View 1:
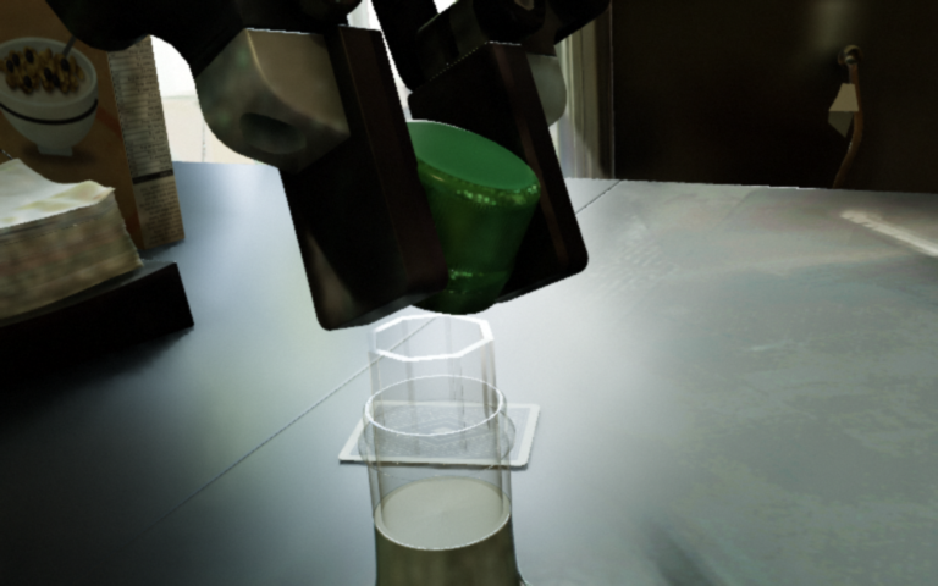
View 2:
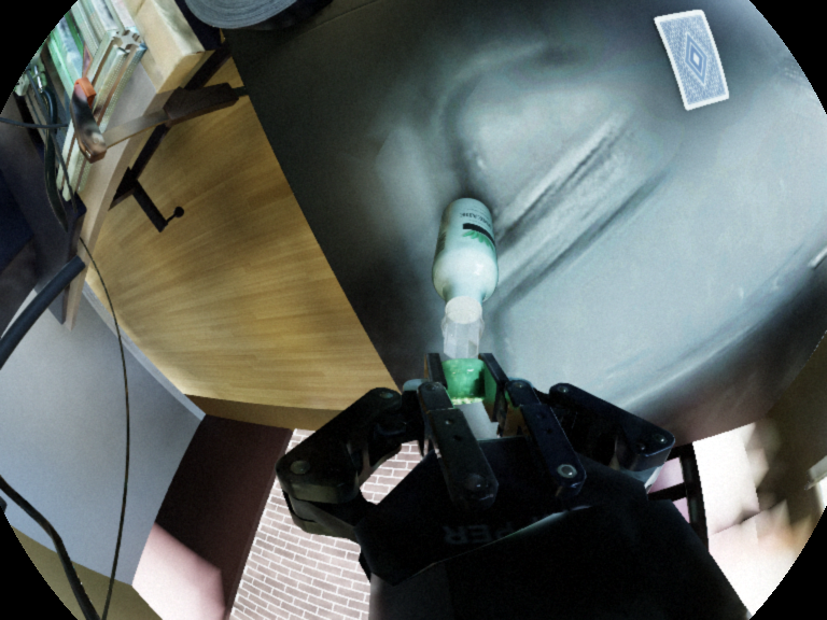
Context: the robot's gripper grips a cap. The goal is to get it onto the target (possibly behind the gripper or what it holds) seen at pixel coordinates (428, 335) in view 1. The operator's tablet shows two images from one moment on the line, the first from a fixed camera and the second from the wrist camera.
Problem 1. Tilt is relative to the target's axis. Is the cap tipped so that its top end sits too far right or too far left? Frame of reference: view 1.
right
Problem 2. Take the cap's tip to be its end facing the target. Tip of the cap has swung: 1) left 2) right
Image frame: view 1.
1
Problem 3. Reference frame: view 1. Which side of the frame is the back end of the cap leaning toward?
Right
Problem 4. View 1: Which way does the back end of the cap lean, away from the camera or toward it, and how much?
Toward the camera, 11 degrees.
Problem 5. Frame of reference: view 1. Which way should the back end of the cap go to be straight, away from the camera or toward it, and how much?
Away from the camera, 11 degrees.
